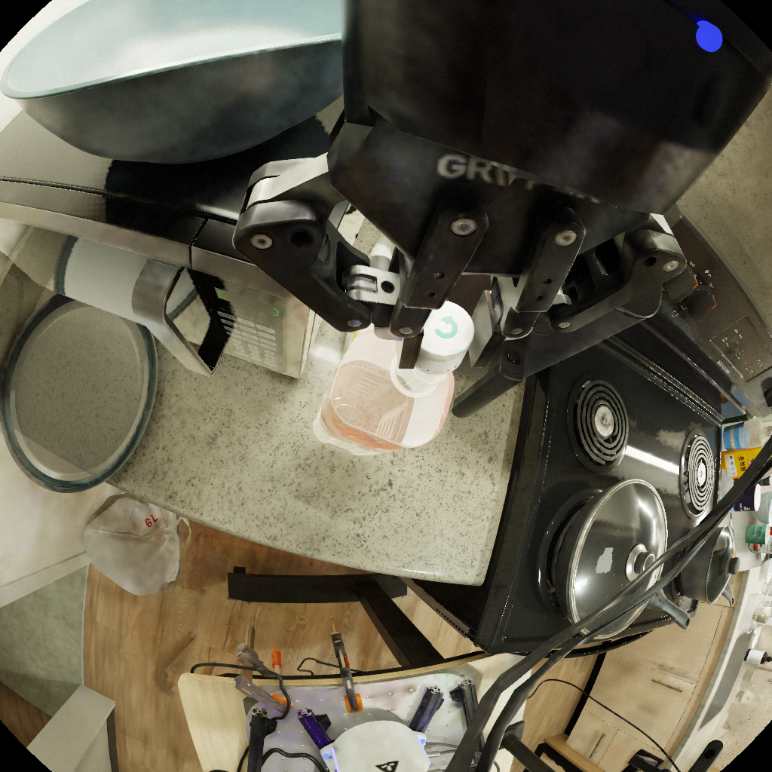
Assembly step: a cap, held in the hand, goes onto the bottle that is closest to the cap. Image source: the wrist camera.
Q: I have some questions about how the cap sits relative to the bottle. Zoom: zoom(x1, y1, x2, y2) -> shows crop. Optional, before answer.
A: zoom(350, 300, 490, 440)
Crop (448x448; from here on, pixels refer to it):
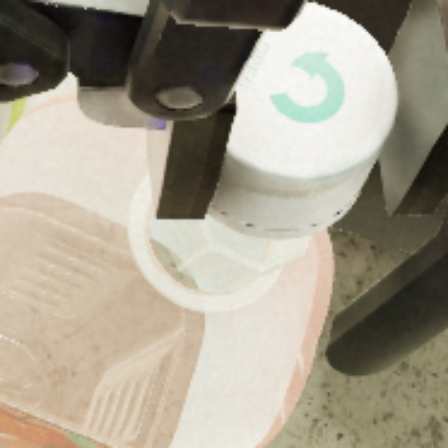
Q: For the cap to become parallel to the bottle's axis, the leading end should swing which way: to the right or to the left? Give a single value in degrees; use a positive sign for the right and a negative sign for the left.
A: -14
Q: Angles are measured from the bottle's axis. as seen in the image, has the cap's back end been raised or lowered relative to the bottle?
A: it's been raised.
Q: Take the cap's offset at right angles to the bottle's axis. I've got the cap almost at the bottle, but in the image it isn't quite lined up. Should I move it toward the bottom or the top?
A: bottom
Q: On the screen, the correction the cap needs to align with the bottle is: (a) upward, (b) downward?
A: (b) downward
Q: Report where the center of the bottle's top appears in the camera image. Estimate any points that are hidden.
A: (256, 202)
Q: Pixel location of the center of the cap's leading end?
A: (271, 151)
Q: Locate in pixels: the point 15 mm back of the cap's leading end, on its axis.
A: (286, 109)
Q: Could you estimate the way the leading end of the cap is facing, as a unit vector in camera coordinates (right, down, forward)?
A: [-0.02, 0.32, 0.95]
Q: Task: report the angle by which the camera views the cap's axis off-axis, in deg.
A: 27
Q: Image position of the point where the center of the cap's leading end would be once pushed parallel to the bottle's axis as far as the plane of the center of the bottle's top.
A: (226, 187)
